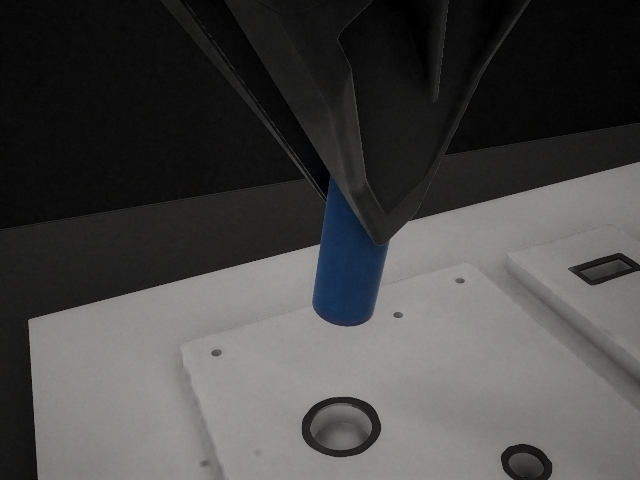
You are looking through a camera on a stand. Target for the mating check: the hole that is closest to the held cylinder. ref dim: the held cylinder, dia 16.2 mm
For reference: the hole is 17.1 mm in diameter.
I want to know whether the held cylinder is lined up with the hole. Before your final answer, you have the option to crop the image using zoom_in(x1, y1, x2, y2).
zoom_in(160, 120, 520, 480)
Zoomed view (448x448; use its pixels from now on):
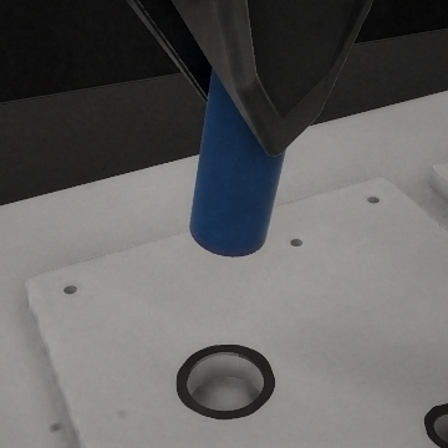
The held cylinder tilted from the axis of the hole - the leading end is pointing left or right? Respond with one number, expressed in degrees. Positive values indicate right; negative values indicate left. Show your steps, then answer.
Leading end at [227, 231]
20 mm back along its center line: [241, 154]
If it were straight, that would be at [225, 148]
The difference has a component of 16.5 px right
At about 5.18 px/mm, that's 16.5 / 5.18 = 3.2 mm
Its rear end leans asin(3.2 / 20) = 9° that way, so its leading end points left
So: -9
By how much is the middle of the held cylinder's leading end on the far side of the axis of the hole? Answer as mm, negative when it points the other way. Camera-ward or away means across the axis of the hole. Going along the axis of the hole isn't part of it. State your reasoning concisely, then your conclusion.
Leading end at [227, 231], hole at [225, 380]
Gap along the axis ≈ 35.9 mm
Pushed straight in, it lands at [231, 356]
Its miss has a component of 23.4 px farther from the camera
Scale that way ≈ 3.31 px/mm
Offset = 23.4 / 3.31 = 7.1 mm
So: 7.1
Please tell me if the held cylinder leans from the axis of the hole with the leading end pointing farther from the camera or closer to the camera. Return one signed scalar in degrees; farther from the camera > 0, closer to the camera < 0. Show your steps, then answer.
Leading end at [227, 231]
20 mm back along its center line: [241, 154]
If it were straight, that would be at [225, 148]
The difference has a component of 5.2 px closer to the camera
At about 2.72 px/mm, that's 5.2 / 2.72 = 1.9 mm
Its rear end leans asin(1.9 / 20) = 5° that way, so its leading end points farther from the camera
So: 5
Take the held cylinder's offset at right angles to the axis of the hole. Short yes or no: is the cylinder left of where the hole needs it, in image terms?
No
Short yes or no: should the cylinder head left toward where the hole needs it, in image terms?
Yes
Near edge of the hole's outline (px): [226, 411]
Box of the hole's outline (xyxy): [186, 352, 263, 410]
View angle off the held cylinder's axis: 48°
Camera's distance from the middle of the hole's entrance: 19.2 cm
